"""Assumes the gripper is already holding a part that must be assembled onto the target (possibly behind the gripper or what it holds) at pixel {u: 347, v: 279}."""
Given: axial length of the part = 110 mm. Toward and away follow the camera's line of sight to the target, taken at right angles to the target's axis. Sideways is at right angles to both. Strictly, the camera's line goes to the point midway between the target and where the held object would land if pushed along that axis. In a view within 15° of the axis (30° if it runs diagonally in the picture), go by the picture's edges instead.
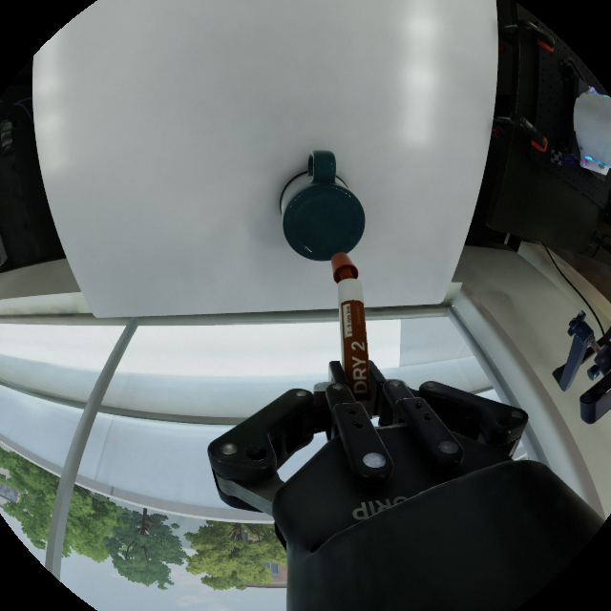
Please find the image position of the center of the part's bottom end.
(349, 284)
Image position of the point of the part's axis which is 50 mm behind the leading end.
(355, 354)
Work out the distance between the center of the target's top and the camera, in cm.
18.2 cm
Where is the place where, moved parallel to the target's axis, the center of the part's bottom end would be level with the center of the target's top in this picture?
(347, 281)
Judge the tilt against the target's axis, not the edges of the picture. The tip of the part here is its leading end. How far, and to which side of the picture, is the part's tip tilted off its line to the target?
13° to the right
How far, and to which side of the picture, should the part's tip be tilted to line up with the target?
13° to the left
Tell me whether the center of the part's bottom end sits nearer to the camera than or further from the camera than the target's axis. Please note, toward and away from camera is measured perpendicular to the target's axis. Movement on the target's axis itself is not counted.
Further
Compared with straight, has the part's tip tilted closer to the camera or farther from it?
Closer to the camera.
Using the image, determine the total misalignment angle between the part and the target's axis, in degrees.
25°
